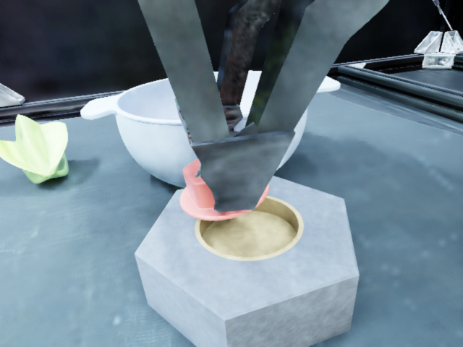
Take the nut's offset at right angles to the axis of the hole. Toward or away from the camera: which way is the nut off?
Away from the camera

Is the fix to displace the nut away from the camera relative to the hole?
No

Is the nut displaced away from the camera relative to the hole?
Yes

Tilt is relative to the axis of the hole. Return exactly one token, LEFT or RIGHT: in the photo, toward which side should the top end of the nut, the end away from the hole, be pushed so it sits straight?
RIGHT

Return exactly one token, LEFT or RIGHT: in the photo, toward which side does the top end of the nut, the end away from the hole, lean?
LEFT

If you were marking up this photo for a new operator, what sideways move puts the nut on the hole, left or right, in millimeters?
Right, 8.4 mm

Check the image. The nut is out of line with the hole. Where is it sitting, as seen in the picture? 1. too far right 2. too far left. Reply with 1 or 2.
2

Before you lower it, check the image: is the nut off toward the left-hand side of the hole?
Yes
